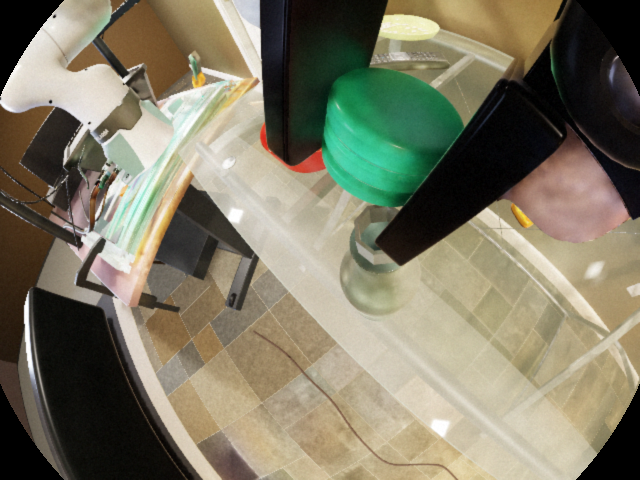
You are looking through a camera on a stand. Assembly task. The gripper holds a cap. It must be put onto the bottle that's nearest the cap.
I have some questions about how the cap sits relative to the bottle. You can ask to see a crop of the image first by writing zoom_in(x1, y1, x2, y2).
zoom_in(270, 30, 510, 270)
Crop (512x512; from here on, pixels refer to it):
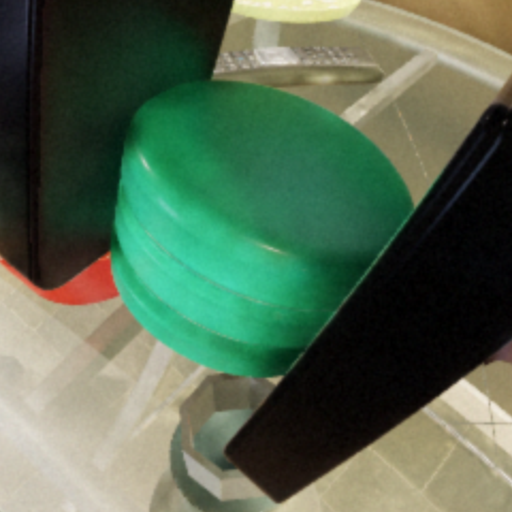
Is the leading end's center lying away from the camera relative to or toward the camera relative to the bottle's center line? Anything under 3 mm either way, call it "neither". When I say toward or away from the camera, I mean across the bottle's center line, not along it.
neither
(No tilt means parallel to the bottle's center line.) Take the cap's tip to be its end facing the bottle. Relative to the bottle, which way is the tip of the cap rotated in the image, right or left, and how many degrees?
Left, 17.4 degrees
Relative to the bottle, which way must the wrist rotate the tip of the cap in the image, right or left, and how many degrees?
Right, 17.4 degrees
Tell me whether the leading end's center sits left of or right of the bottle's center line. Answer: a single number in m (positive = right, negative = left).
-0.0003
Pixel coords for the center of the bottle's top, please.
[238, 422]
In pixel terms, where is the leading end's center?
[234, 270]
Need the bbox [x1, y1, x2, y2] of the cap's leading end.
[109, 188, 347, 380]
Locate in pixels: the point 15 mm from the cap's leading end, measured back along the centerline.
[283, 155]
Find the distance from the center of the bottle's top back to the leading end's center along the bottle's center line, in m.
0.0366 m
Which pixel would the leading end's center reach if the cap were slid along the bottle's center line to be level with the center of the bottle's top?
[236, 421]
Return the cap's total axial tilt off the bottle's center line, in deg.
17.5°
